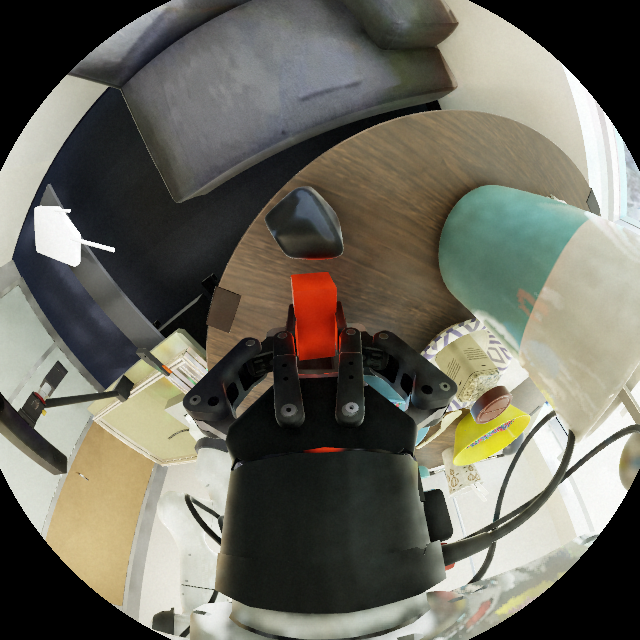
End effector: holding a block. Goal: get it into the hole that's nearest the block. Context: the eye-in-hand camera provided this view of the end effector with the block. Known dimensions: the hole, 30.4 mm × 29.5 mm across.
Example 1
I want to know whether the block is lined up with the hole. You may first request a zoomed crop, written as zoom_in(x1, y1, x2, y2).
zoom_in(250, 250, 380, 380)
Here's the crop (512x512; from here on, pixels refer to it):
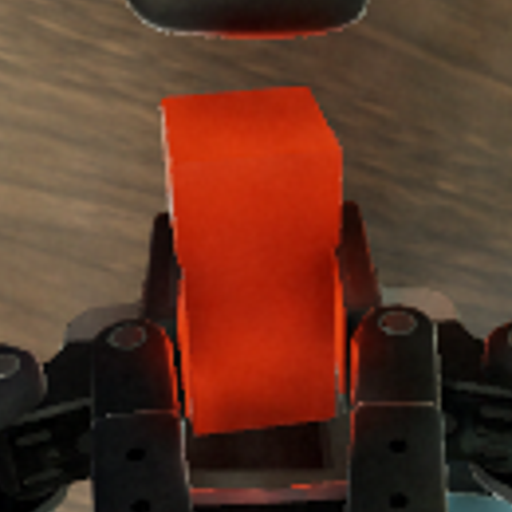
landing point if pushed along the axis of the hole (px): (254, 389)
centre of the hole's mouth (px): (254, 417)
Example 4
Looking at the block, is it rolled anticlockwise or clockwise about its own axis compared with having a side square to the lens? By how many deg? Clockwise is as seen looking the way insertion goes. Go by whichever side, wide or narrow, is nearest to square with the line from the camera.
7° anticlockwise
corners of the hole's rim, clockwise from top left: (184, 369), (321, 370), (333, 470), (179, 470)
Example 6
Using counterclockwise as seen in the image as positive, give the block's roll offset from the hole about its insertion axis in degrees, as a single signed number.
7
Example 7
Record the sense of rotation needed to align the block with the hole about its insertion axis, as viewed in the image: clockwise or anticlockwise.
clockwise
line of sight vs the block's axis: 50°
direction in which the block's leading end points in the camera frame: [0.02, 0.84, 0.55]
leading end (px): (255, 382)
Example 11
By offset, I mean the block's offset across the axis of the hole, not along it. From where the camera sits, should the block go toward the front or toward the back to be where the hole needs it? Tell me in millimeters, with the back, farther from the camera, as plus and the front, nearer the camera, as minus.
-9 mm
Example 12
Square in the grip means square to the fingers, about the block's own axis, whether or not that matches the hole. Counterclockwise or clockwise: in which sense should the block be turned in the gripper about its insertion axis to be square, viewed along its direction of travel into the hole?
Clockwise
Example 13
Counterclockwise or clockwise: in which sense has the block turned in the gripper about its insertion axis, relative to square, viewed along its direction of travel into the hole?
Counterclockwise
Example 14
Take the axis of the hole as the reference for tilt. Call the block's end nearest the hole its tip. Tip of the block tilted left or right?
Right
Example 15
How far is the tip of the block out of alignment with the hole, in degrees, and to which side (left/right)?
3 degrees, right
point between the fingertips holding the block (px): (257, 250)
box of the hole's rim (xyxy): [179, 369, 333, 470]
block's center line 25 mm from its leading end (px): (251, 283)
